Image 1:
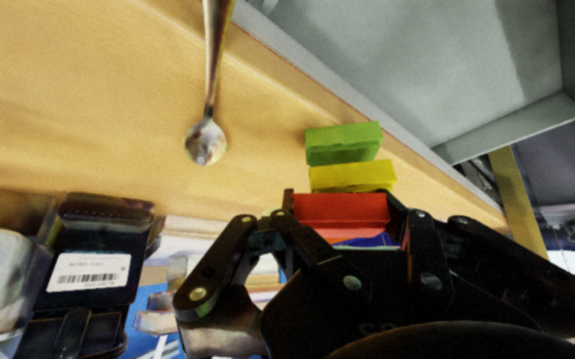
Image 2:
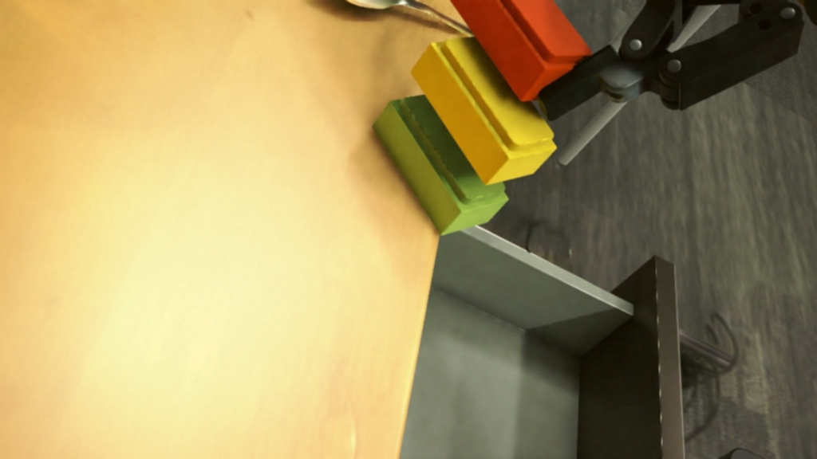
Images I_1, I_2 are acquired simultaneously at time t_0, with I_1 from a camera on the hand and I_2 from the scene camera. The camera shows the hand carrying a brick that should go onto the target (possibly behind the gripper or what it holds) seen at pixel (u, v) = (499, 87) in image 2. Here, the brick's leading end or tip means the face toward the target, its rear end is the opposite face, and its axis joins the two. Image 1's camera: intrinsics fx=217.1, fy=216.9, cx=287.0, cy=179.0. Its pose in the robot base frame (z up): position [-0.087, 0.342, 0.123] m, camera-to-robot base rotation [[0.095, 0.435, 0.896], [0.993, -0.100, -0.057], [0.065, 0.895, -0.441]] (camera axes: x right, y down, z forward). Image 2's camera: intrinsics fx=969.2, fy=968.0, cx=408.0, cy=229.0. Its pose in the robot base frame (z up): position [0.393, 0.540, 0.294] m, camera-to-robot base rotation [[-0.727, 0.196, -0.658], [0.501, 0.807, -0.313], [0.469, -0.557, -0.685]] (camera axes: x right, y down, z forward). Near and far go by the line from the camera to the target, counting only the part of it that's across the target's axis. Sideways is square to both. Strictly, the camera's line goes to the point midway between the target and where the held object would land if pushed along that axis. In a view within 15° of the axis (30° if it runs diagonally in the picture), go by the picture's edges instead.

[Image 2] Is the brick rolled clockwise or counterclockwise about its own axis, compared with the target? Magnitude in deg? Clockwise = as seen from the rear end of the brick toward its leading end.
Clockwise, 5°
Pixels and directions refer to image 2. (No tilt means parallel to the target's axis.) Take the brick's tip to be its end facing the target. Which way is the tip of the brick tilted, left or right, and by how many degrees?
Right, 3 degrees
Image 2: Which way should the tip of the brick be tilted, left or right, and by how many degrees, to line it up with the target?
Left, 3 degrees
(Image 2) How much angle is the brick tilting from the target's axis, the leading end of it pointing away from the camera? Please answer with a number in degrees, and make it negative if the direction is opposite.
-2
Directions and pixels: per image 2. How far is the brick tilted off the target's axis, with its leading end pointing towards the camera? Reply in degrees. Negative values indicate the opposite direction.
2
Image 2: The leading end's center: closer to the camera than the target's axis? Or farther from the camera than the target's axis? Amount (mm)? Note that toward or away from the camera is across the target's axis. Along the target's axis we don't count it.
Farther, 19.8 mm
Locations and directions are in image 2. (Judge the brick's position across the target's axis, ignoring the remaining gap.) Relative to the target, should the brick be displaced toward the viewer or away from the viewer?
Toward the viewer
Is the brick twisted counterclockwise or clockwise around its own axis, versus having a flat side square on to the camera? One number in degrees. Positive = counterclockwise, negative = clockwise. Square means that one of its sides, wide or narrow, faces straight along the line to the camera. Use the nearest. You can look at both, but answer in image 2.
-35
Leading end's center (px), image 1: [334, 201]
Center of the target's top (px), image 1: [351, 198]
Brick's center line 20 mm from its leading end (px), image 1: [336, 228]
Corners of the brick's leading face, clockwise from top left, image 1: [290, 193], [385, 192], [370, 208], [290, 208]
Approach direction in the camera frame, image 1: [-0.06, -0.90, 0.44]
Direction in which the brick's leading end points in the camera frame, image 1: [0.00, -0.89, 0.45]
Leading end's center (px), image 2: [508, 47]
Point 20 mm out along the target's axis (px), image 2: [525, 56]
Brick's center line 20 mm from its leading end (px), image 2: [532, 12]
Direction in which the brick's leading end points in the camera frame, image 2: [-0.45, 0.61, 0.66]
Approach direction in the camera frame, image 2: [-0.47, 0.56, 0.69]
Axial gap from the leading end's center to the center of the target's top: 5.9 mm
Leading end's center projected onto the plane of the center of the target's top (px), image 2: [501, 56]
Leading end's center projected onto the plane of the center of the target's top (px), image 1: [332, 193]
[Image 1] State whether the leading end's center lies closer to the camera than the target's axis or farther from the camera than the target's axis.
Closer
